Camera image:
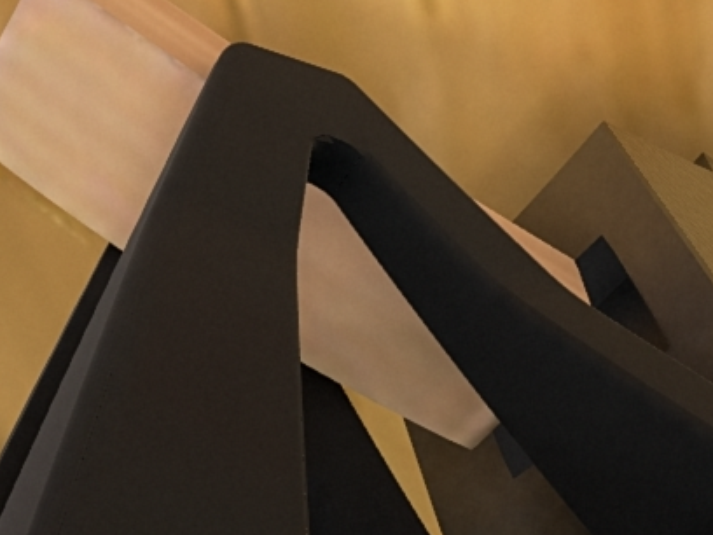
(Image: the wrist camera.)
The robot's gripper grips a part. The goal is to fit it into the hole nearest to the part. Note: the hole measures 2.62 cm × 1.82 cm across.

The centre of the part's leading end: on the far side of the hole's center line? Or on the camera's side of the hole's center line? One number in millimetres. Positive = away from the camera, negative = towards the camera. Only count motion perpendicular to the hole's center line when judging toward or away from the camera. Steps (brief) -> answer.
Leading end at [526, 355], hole at [559, 359]
Gap along the axis ≈ 5.0 mm
Pushed straight in, it lands at [556, 361]
Its miss has a component of 2.8 px away from the camera
Scale that way ≈ 6.3 px/mm
Offset = 2.8 / 6.3 = 0.4 mm
Answer: +0.4
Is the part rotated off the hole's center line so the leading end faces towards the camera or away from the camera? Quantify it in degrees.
21 degrees towards
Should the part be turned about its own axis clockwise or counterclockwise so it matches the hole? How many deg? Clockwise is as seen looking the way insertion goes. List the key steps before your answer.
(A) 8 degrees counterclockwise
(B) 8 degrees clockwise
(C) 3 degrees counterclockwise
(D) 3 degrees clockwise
Across its leading end, its midline runs from [470, 416] to [585, 287]
Matched to the hole, that would run from [470, 409] to [587, 294]
So it's rolled about 8° counterclockwise
Answer: B
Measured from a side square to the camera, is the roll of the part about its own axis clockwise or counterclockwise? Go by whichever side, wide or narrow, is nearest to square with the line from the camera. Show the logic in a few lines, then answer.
Across its leading end, its midline runs from [470, 416] to [585, 287]
Square to the camera, that would run from [478, 435] to [573, 274]
So it's rolled about 26° clockwise
Answer: clockwise
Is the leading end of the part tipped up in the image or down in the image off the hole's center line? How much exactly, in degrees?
16 degrees down
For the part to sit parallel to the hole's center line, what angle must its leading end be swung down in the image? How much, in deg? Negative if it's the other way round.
-16
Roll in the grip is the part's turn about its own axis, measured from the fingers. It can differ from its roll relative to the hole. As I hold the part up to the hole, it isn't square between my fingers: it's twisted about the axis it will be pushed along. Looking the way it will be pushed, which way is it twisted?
Counterclockwise
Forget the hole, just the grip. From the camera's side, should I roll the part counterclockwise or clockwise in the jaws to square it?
clockwise
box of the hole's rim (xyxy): [465, 231, 673, 481]
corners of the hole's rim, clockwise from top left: [465, 365], [602, 231], [673, 347], [512, 481]
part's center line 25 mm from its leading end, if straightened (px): [348, 315]
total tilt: 26 degrees
